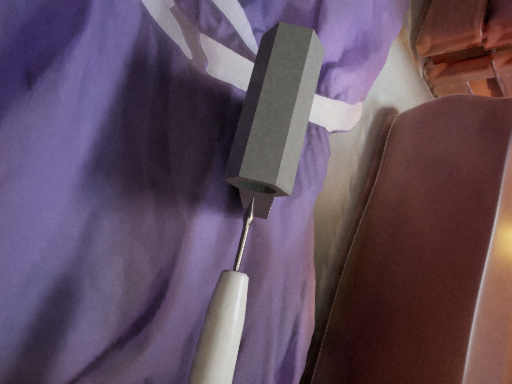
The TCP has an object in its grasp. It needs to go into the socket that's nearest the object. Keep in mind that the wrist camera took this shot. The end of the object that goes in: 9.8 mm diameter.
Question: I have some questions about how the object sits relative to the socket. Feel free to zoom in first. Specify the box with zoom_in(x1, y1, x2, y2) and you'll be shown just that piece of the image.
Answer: zoom_in(110, 140, 340, 370)
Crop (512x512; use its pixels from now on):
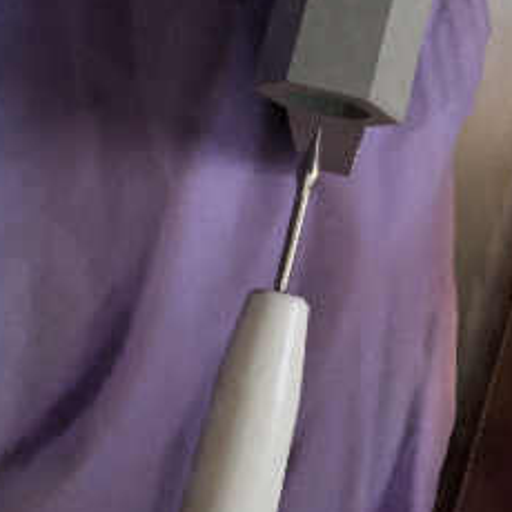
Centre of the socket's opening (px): (326, 106)
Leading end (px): (319, 126)
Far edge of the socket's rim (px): (324, 114)
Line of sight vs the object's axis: 78 deg
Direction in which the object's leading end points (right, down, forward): [0.22, -0.95, 0.22]
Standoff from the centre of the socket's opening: 3.0 mm
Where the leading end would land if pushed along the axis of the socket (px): (325, 102)

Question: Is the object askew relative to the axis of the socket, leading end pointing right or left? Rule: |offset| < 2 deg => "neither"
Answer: neither

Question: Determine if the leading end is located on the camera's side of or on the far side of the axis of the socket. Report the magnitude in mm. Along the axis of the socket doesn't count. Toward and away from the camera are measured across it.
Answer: Camera's side, 1.7 mm
